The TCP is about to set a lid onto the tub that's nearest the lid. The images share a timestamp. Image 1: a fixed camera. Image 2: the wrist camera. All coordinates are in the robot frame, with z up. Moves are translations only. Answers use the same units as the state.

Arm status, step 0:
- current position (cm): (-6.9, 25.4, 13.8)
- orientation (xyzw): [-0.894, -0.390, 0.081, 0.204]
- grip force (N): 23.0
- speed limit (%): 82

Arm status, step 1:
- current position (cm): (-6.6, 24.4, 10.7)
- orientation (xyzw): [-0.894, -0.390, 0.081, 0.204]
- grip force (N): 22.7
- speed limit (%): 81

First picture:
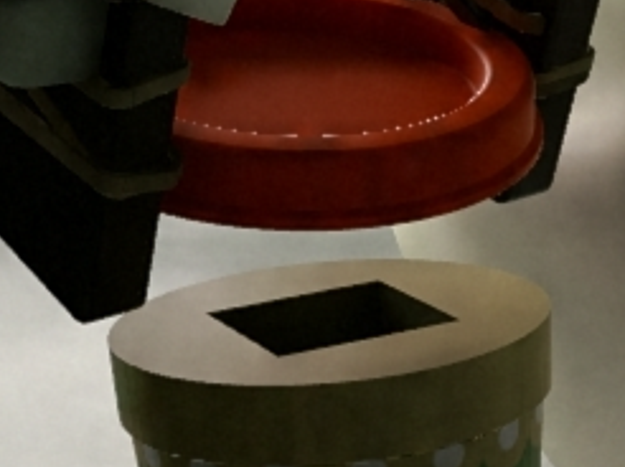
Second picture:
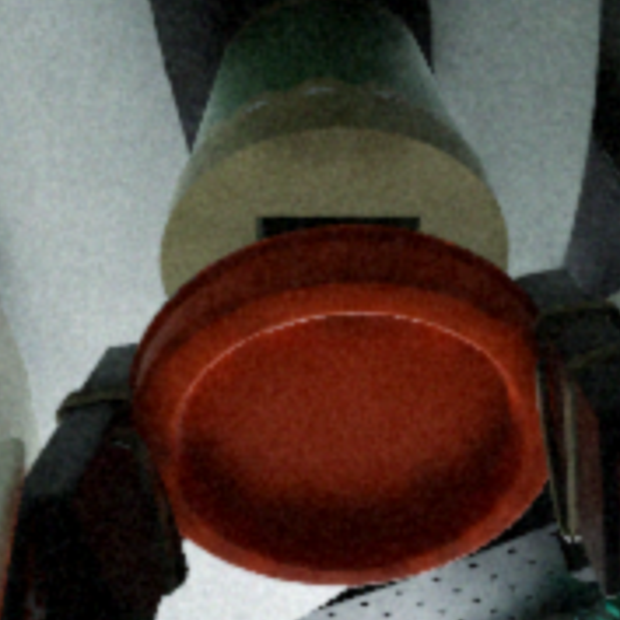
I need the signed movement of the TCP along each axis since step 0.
(0.3, -1.0, -3.1)
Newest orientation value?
[-0.894, -0.390, 0.081, 0.204]
